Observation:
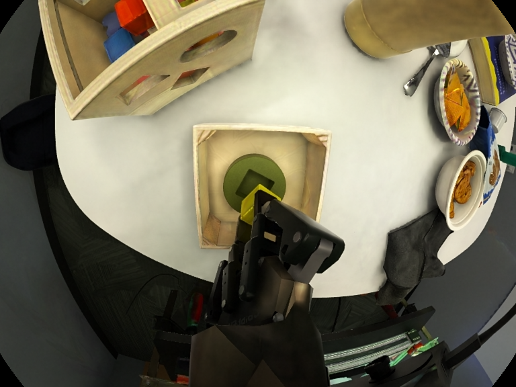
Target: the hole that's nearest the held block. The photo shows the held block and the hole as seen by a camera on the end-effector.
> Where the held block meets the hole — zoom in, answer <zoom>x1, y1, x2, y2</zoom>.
<zoom>200, 140, 300, 240</zoom>
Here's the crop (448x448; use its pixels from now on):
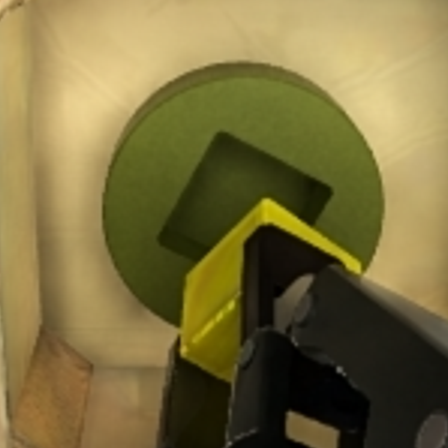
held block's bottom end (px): (272, 269)
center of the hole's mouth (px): (244, 215)
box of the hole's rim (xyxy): [154, 127, 335, 298]
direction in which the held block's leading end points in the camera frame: [-0.01, -0.58, 0.82]
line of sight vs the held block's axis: 37°
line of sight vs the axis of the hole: 20°

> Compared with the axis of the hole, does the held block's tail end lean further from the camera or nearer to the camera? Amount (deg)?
13° further

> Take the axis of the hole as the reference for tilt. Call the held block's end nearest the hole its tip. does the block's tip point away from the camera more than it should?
no

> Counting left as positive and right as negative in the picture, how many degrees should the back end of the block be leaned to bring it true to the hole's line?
-7°

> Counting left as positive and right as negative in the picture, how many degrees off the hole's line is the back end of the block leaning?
7°

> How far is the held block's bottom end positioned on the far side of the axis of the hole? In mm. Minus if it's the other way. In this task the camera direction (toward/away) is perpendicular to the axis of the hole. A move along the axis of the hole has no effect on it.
6

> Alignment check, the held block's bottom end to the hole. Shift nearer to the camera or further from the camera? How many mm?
6 mm nearer

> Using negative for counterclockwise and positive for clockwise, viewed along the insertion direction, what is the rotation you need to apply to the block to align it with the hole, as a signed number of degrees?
-10°

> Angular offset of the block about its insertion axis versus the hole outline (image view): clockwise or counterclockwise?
clockwise
